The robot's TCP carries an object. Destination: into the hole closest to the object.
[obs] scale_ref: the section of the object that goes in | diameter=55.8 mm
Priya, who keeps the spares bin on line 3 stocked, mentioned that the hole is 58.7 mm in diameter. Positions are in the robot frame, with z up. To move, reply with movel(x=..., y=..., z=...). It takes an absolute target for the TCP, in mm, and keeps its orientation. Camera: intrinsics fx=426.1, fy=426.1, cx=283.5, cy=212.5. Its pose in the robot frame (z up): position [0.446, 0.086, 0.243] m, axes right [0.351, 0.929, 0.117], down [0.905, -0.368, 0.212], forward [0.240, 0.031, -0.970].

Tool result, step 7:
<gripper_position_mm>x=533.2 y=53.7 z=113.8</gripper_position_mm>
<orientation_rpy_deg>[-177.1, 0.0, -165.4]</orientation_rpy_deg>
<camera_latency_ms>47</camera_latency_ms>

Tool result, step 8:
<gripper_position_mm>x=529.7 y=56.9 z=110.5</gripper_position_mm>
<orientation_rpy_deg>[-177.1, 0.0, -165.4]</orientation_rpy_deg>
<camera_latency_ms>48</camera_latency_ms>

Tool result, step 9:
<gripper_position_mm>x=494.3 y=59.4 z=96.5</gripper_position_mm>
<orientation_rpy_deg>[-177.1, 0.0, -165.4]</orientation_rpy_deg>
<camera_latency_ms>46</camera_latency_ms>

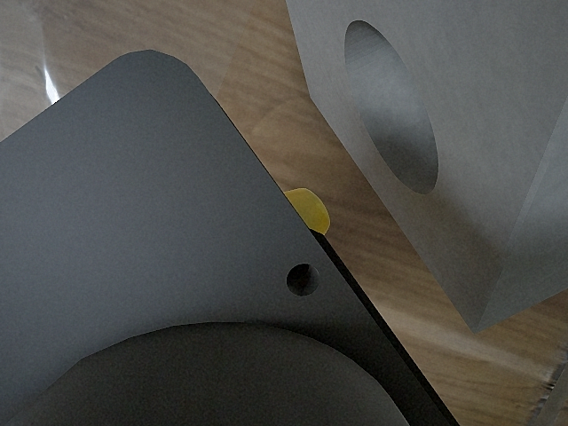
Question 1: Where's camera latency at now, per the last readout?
46 ms
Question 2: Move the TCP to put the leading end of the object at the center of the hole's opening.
movel(x=473.6, y=88.1, z=99.6)
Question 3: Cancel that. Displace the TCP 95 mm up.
movel(x=494.3, y=59.4, z=191.5)
